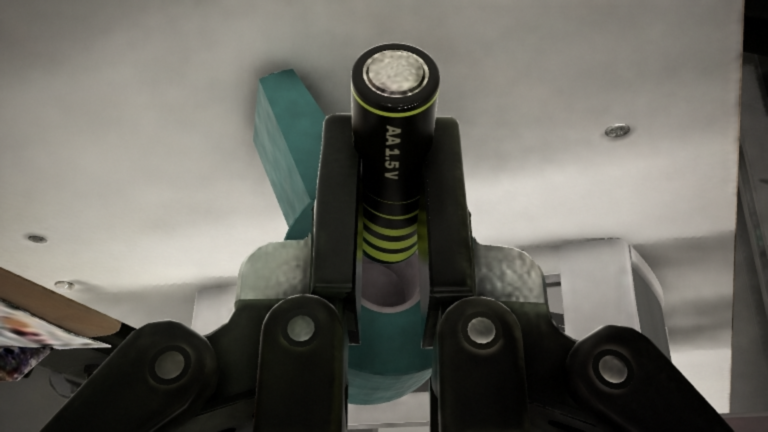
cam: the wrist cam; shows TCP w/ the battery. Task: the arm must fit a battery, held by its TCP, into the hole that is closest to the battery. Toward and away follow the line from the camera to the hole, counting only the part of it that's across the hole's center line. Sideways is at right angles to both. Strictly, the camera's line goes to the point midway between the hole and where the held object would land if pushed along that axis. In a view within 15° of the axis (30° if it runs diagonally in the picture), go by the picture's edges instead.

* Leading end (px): [387, 240]
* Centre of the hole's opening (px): [385, 270]
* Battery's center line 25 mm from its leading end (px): [390, 169]
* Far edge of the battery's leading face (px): [400, 217]
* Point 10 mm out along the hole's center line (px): [394, 253]
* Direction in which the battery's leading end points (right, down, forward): [-0.02, 0.55, 0.83]
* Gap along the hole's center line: 17 mm
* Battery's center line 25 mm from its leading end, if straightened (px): [415, 185]
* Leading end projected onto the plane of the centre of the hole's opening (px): [372, 269]

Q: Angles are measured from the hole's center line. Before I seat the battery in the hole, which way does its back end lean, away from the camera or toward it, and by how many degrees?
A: Away from the camera, by 2 degrees.

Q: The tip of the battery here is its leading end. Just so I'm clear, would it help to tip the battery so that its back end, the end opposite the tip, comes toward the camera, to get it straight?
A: Yes

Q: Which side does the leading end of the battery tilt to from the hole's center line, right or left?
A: Right

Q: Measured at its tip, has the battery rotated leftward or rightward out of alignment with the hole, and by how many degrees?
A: Rightward, 13°

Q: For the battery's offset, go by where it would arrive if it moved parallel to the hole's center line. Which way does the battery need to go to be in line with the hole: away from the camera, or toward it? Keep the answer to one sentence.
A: It needs to go away from the camera.
